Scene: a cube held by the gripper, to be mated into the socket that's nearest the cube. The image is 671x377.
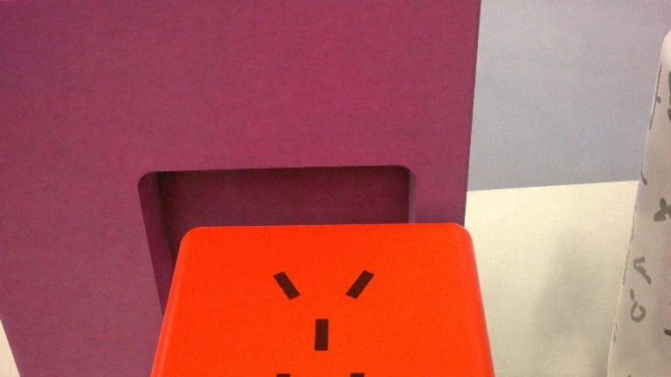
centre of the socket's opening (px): (284, 276)
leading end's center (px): (330, 310)
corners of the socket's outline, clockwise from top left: (134, 171), (417, 164), (410, 364), (172, 370)
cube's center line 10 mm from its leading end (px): (330, 345)
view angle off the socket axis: 40°
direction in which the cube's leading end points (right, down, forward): [0.01, -0.65, 0.76]
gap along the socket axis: 9 mm
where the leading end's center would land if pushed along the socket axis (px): (330, 286)
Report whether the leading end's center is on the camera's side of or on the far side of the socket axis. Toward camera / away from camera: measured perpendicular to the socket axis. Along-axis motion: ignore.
far side
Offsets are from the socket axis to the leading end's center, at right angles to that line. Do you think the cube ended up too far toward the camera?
No
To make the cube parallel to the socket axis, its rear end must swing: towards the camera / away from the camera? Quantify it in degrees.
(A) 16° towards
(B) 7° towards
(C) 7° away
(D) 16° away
B
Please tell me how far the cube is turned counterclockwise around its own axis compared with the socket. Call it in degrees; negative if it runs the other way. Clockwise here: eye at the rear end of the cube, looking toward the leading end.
0
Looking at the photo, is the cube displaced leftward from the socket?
No
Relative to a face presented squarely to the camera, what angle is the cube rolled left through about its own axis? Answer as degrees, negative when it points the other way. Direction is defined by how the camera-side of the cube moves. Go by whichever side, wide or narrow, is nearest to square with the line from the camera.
3
